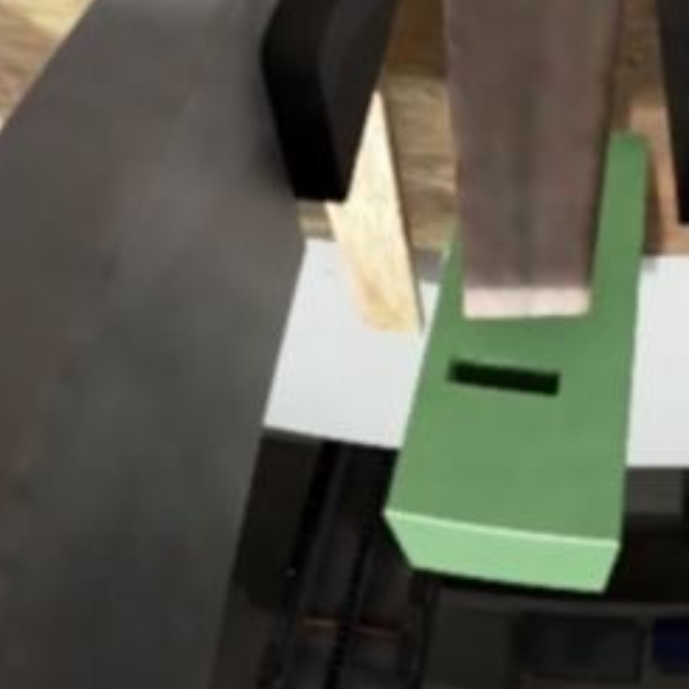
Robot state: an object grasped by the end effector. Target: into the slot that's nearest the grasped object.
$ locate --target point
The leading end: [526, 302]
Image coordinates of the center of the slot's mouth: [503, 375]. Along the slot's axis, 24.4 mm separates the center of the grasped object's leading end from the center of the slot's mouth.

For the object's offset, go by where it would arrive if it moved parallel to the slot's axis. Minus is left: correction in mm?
-4.2 mm
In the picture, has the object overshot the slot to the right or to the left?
It has overshot to the right.
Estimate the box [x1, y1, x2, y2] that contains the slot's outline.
[444, 352, 561, 396]
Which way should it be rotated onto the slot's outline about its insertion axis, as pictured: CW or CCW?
CW
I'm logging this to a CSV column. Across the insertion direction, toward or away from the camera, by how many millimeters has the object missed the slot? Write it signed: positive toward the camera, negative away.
-1.8
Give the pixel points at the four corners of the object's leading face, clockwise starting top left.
[465, 290], [585, 285], [588, 313], [465, 318]
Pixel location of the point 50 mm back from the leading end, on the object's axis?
[531, 90]
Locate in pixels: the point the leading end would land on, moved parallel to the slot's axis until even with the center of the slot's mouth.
[526, 366]
